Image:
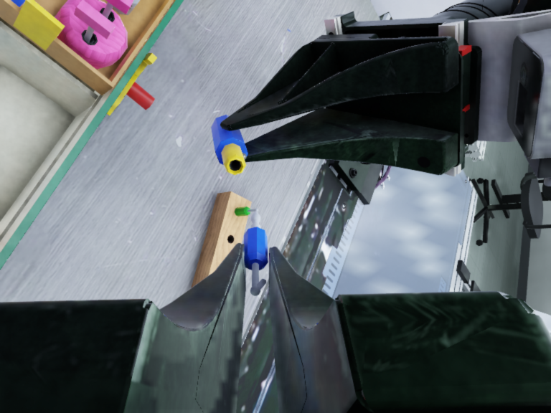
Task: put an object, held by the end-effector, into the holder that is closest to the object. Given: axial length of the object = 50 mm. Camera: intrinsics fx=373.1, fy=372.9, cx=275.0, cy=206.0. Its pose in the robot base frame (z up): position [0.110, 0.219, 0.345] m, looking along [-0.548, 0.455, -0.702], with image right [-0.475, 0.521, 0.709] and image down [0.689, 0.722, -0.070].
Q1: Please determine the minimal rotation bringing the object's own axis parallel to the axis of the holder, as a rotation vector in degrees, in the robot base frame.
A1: [-2, -7, 3]
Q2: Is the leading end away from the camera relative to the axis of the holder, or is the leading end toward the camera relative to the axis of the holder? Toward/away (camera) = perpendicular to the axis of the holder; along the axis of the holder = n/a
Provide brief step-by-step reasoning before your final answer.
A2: Leading end at (255, 212), holder at (235, 166)
Gap along the axis ≈ 33.2 mm
Pushed straight in, it lands at (247, 178)
Its miss has a component of 14.1 px away from the camera
Scale that way ≈ 1.7 px/mm
Offset = 14.1 / 1.7 = 8.3 mm
=> away
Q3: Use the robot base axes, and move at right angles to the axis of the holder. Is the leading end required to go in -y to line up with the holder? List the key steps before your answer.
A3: Move right ≈ -4.5 mm, along [-0.65, 0.38, 0.66]
Move away from the camera ≈ -8.3 mm, along [0.19, 0.92, -0.34]
y: -4.5 × 0.38 + -8.3 × 0.92 = -9.3 mm
=> yes
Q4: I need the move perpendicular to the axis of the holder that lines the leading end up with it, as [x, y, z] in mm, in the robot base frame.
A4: [1.4, -9.3, -0.1]
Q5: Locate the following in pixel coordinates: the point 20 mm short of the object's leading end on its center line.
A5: (255, 240)
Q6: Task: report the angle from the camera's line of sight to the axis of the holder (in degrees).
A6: 27 deg
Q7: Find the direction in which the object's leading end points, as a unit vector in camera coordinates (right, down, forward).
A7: [-0.04, -0.56, 0.83]
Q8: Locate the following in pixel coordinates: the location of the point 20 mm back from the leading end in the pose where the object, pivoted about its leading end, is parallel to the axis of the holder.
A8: (262, 238)
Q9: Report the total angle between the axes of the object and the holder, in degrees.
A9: 8 deg
